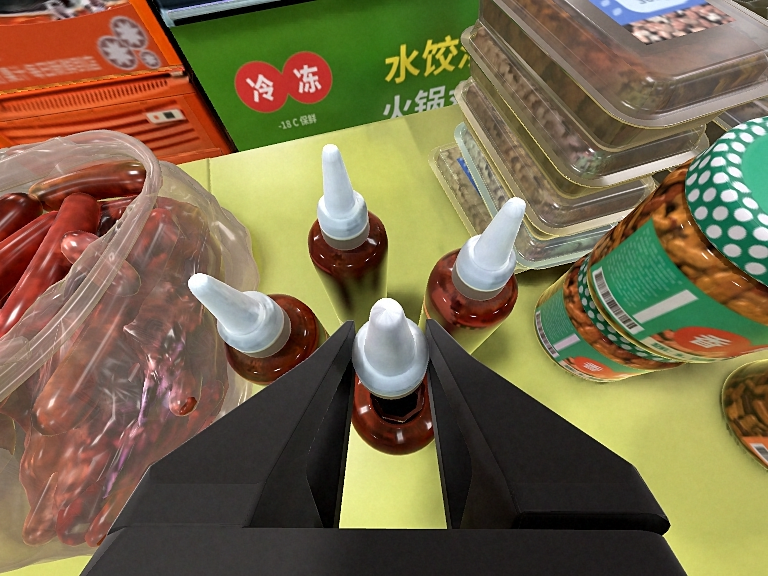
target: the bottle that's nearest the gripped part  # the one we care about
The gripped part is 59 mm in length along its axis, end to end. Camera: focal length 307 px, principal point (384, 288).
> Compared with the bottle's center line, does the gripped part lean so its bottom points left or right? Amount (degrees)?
0°
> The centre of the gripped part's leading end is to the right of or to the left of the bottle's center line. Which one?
left
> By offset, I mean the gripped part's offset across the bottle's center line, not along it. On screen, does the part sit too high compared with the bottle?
Yes
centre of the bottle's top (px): (397, 391)
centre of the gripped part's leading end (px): (391, 362)
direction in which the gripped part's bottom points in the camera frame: [0.03, 0.42, 0.91]
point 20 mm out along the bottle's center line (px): (398, 384)
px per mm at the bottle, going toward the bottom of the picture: 2.6
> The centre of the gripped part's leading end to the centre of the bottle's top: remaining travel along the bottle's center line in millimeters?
Hard to tell from nearly end-on: probably 0 to 8 mm. A side view would settle it.
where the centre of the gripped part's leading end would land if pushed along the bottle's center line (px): (391, 365)
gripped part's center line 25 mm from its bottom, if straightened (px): (389, 347)
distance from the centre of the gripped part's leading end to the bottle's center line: 11 mm
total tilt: 0°
